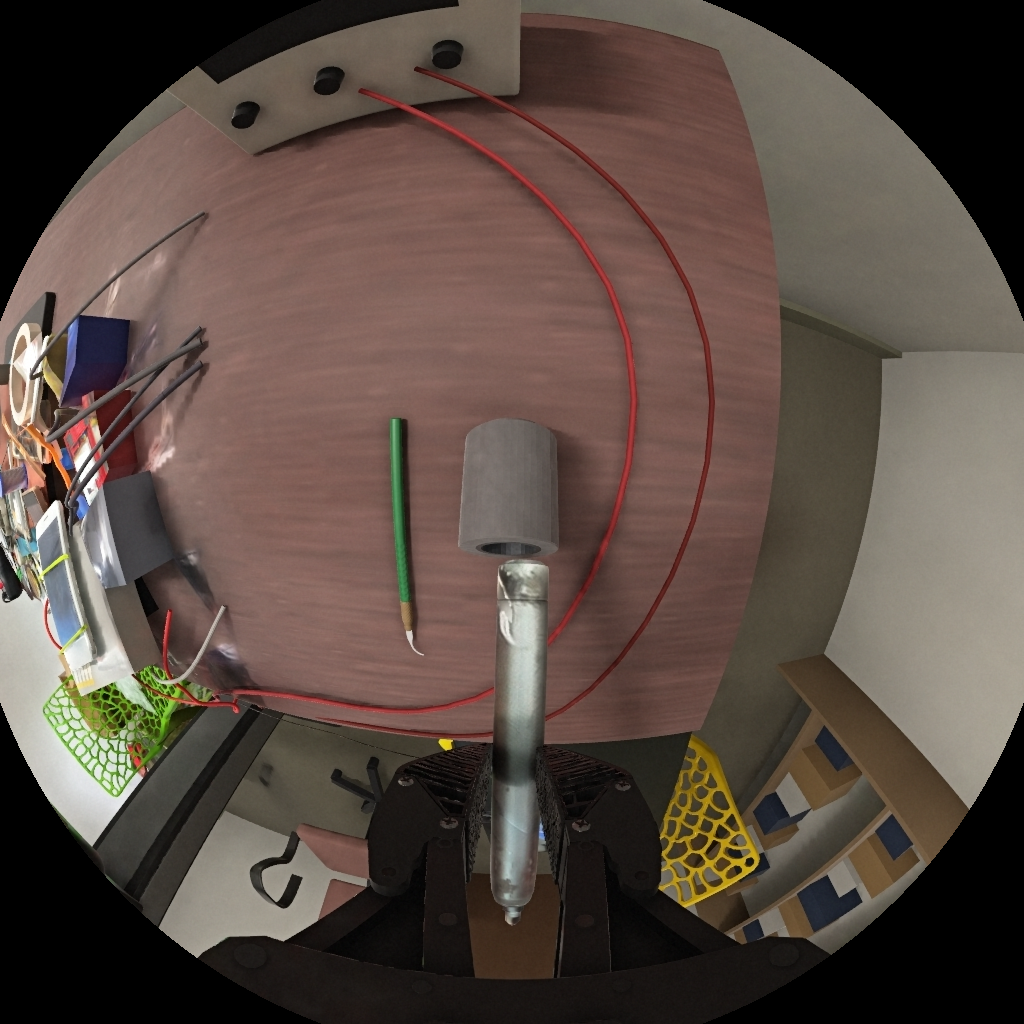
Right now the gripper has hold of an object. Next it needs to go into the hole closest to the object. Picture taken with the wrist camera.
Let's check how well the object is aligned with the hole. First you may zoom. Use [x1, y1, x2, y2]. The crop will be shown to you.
[400, 500, 670, 770]
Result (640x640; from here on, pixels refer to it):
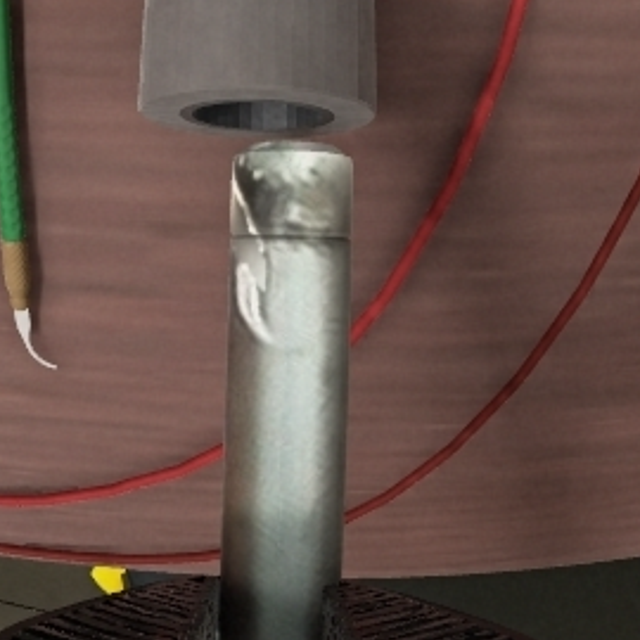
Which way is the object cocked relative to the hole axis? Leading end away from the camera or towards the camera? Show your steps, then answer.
If it were straight, the object would be seen about 80° from end-on
It's seen about 82° from end-on
Its back end leans 82 - 80 = 2° away from the camera, so its leading end points towards the camera
Answer: Towards
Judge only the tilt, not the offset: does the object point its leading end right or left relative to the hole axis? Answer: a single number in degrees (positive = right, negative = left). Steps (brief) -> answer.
Leading end at (293, 147)
50 mm back along its center line: (285, 424)
If it were straight, that would be at (288, 425)
The difference has a component of 2.1 px left
At about 5.73 px/mm, that's 2.1 / 5.73 = 0.4 mm
Its back end leans asin(0.4 / 50) = 0° that way
Answer: 0
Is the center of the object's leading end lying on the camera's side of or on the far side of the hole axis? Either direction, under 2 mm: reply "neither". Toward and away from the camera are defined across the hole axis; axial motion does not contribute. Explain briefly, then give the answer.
Leading end at (293, 147), hole at (257, 116)
Gap along the axis ≈ 4.2 mm
Pushed straight in, it lands at (293, 124)
Its miss has a component of 7.0 px away from the camera
Scale that way ≈ 1.15 px/mm
Offset = 7.0 / 1.15 = 6.1 mm
Answer: Far side
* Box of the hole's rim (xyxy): [192, 102, 322, 129]
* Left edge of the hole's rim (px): (191, 115)
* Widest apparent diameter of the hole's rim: 130 px
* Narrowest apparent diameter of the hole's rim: 27 px
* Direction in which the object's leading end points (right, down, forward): [0.03, -0.96, 0.27]
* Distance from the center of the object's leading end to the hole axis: 9.0 mm
